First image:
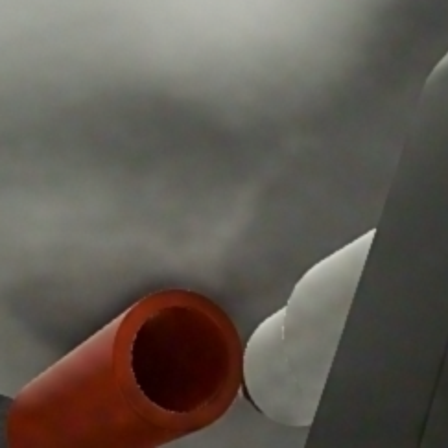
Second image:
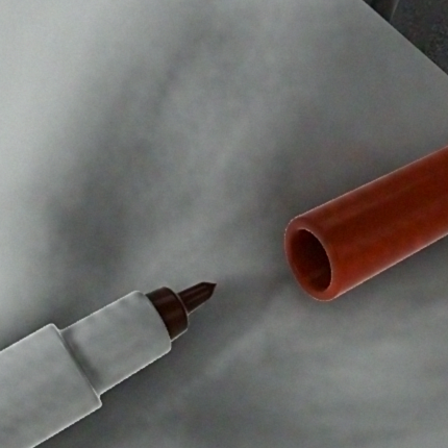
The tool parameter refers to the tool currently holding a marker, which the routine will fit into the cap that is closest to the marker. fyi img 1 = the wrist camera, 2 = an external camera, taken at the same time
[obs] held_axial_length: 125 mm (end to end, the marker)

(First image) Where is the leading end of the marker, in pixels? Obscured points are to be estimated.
(247, 392)
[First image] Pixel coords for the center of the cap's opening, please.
(182, 358)
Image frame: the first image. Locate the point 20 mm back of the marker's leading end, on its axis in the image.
(329, 351)
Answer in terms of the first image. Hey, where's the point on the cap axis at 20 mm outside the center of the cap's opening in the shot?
(267, 310)
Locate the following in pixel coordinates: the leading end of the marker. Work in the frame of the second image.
(216, 283)
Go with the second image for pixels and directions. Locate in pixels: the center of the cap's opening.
(308, 261)
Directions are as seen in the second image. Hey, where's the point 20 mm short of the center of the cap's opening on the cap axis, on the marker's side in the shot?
(212, 311)
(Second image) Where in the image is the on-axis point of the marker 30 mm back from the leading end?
(56, 377)
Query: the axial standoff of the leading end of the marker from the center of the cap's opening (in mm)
19 mm
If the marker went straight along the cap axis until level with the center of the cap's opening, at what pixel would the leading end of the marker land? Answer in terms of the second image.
(321, 229)
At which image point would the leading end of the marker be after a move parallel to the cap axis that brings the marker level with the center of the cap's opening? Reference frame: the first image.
(163, 433)
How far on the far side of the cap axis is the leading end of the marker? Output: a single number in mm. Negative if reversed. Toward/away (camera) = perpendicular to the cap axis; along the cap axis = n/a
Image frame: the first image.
-6
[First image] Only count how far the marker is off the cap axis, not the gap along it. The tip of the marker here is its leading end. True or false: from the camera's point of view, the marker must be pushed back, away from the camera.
True
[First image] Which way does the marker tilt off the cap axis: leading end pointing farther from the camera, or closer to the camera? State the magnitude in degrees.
farther, 6.8 degrees
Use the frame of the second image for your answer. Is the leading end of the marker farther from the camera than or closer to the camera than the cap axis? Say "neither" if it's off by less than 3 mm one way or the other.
closer
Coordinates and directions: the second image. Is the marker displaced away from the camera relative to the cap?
No
